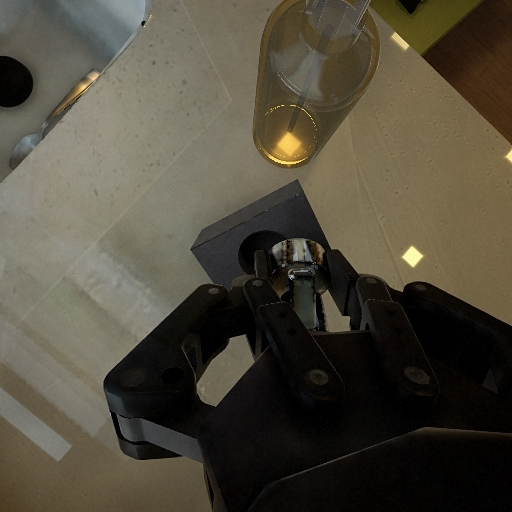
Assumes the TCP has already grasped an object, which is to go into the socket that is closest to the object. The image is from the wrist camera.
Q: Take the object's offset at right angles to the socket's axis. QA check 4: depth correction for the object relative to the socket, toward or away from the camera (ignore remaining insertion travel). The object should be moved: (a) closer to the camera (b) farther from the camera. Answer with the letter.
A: b
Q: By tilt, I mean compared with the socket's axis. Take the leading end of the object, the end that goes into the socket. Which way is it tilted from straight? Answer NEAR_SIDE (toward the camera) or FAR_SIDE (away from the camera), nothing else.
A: NEAR_SIDE
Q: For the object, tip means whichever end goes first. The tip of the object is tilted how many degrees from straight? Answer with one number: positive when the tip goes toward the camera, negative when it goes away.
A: +21°
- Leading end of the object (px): [295, 259]
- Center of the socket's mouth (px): [266, 256]
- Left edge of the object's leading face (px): [265, 261]
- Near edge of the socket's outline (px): [263, 230]
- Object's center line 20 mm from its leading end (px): [298, 285]
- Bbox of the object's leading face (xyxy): [265, 237, 326, 278]
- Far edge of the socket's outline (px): [268, 281]
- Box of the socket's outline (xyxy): [238, 230, 294, 280]
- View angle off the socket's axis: 25°
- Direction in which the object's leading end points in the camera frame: [0.01, -0.72, 0.69]
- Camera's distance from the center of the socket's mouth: 19.2 cm
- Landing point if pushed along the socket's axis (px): [293, 249]
